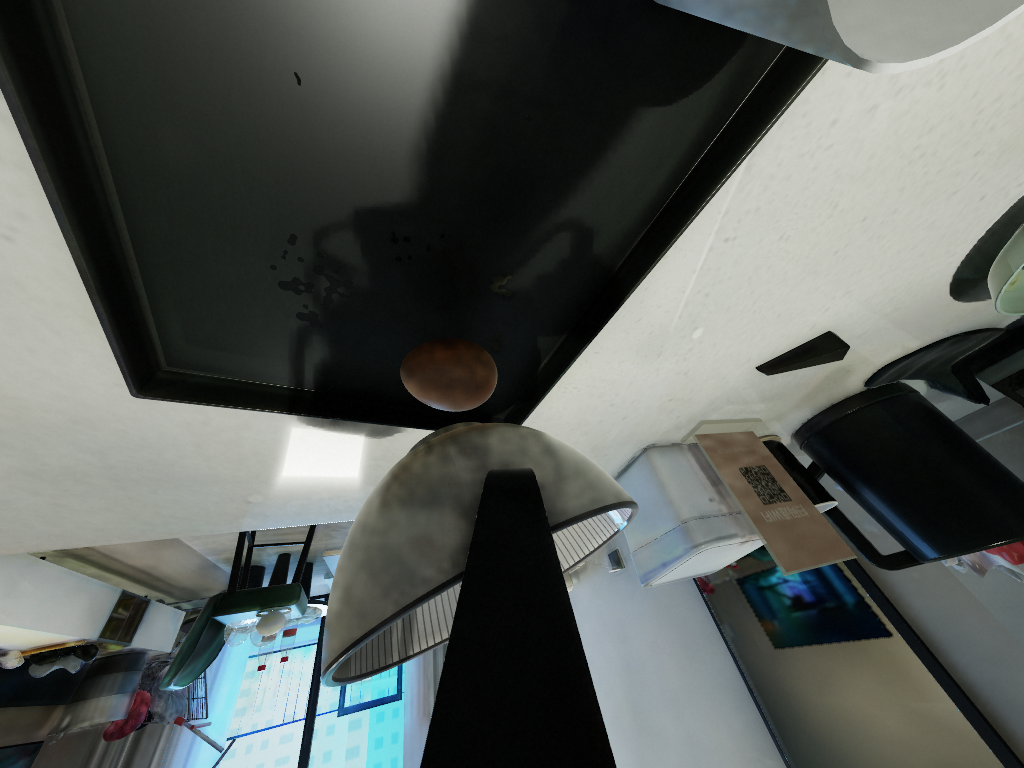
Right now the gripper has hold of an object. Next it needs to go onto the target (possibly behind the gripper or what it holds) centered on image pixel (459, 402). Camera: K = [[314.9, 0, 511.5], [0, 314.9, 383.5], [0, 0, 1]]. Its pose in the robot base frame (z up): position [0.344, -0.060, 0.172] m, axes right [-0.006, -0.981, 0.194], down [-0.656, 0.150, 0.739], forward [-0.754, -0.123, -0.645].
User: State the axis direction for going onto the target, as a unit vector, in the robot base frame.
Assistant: [0.00, 0.00, -1.00]

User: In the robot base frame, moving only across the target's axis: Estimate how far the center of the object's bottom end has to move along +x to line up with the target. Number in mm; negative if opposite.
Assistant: 0.2

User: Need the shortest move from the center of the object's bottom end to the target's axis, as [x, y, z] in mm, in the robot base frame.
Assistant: [0.2, -6.4, 0.0]

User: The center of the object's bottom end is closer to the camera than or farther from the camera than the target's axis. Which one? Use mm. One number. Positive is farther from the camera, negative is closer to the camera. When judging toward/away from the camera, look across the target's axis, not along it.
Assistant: 0.8

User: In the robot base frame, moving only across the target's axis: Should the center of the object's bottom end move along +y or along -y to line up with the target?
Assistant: -y

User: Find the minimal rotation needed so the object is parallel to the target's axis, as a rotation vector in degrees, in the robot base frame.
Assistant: [-14, 1, 0]

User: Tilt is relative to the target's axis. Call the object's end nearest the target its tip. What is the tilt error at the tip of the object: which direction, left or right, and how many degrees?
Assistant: Left, 14°

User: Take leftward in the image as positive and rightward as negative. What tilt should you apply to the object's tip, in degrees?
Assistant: -14°
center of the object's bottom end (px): [451, 452]
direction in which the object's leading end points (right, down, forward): [-0.43, -0.69, 0.58]
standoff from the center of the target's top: 29.8 mm
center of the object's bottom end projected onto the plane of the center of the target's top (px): [447, 404]
